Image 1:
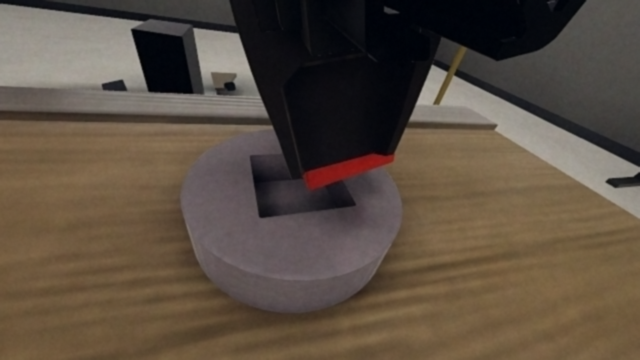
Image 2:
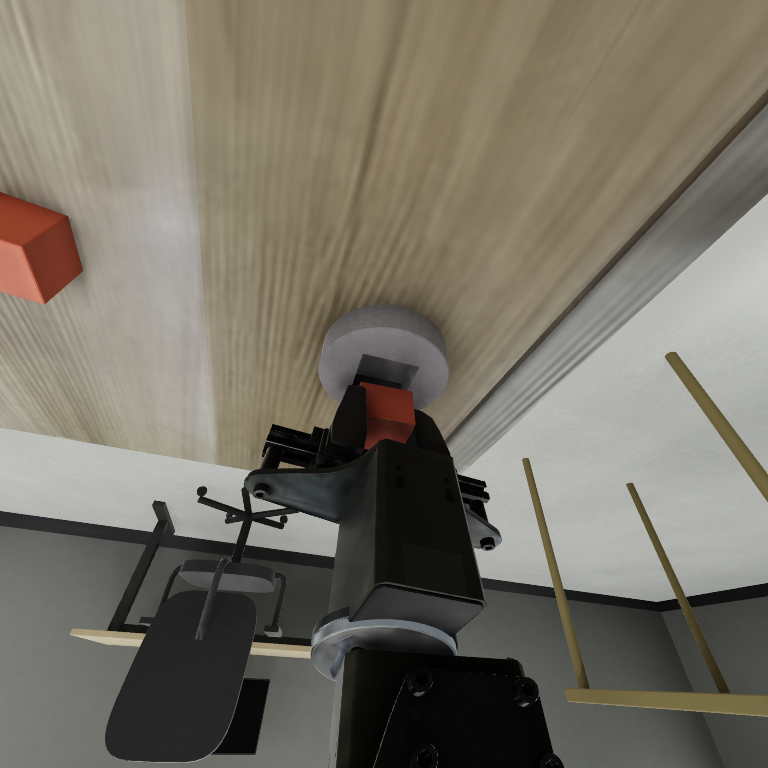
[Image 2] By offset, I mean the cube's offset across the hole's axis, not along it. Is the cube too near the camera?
No
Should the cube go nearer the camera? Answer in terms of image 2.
Yes
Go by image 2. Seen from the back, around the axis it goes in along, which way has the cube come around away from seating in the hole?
Counterclockwise
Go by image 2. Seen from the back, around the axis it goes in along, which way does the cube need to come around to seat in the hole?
Clockwise
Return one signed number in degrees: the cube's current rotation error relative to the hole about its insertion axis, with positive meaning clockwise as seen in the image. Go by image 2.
-4
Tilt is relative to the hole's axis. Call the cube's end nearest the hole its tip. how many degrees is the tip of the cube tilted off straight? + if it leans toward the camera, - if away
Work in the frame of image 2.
-15°
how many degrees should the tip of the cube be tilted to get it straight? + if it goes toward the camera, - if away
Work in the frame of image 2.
+15°
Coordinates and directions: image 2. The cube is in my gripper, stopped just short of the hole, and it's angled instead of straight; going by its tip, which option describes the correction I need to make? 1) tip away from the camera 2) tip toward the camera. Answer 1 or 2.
2
